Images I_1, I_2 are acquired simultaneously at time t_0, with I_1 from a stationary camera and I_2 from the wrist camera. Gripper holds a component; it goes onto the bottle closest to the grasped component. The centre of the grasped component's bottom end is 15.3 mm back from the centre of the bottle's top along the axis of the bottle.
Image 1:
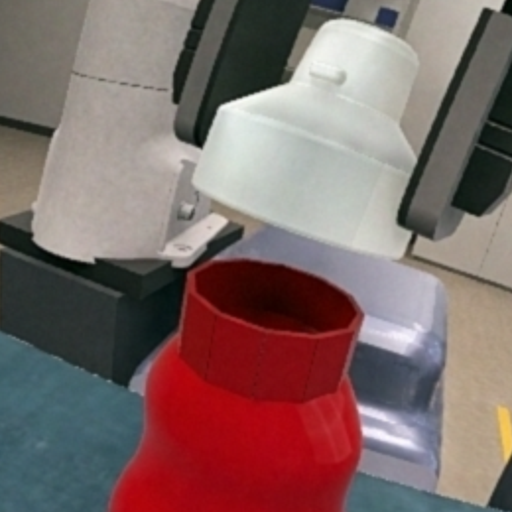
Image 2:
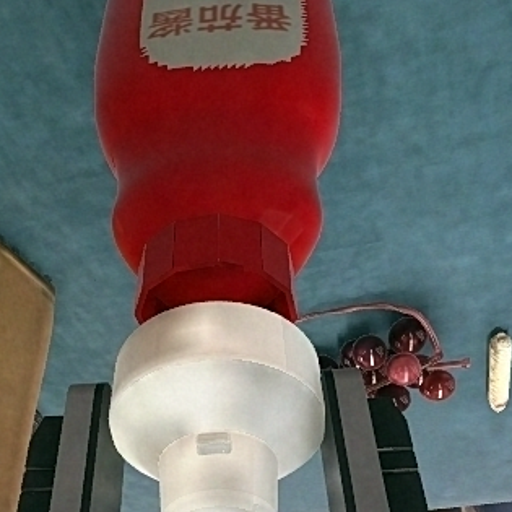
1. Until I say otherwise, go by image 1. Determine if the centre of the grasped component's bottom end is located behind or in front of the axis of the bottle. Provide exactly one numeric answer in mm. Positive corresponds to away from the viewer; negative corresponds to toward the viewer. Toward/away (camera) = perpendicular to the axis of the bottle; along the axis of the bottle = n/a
0

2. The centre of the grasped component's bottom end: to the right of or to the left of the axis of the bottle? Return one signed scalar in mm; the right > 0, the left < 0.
0

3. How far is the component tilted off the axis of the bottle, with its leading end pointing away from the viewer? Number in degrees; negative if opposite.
-8

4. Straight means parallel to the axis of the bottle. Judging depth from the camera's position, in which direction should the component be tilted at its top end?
Toward the camera's position

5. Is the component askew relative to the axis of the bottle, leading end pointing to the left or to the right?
Left
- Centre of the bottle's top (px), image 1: (276, 293)
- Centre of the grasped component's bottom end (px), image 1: (297, 218)
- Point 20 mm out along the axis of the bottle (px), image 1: (302, 193)
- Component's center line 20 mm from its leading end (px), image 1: (338, 116)
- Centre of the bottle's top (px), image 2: (215, 316)
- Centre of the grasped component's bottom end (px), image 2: (217, 375)
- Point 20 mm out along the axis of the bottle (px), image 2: (215, 394)
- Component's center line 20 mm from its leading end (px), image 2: (218, 456)
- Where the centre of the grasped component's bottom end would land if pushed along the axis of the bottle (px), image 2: (217, 316)
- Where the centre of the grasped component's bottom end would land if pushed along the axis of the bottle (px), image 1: (277, 294)
